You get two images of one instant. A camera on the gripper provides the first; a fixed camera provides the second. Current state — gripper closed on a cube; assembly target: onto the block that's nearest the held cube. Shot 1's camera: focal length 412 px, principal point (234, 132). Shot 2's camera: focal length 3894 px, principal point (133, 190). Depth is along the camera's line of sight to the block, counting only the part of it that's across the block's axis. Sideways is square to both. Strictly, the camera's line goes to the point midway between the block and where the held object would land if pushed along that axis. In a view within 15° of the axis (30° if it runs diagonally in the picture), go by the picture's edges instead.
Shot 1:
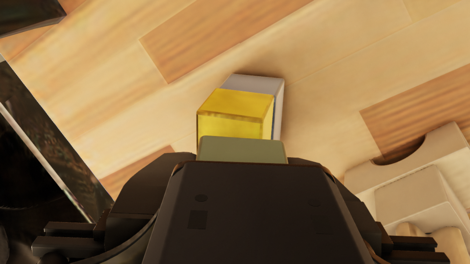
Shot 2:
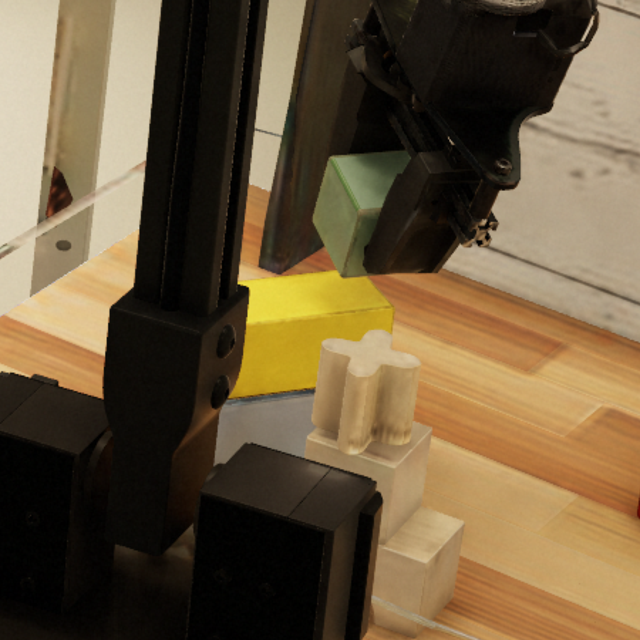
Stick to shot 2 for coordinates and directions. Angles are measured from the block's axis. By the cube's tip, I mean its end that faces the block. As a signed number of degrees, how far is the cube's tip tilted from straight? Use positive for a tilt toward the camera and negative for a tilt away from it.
-13°
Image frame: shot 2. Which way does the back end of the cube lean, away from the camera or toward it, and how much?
Toward the camera, 13 degrees.
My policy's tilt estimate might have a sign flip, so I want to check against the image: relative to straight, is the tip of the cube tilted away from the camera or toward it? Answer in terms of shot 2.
The tip is tilted away from the camera.
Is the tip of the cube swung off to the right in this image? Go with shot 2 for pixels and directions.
No.
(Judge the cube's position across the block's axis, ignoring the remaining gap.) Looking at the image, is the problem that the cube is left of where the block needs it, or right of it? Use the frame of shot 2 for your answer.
It's right of it.
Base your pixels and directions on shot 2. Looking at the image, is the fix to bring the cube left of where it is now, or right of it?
The fix is to bring it left.
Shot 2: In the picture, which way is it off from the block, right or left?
right
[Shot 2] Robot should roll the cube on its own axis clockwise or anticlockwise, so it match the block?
anticlockwise
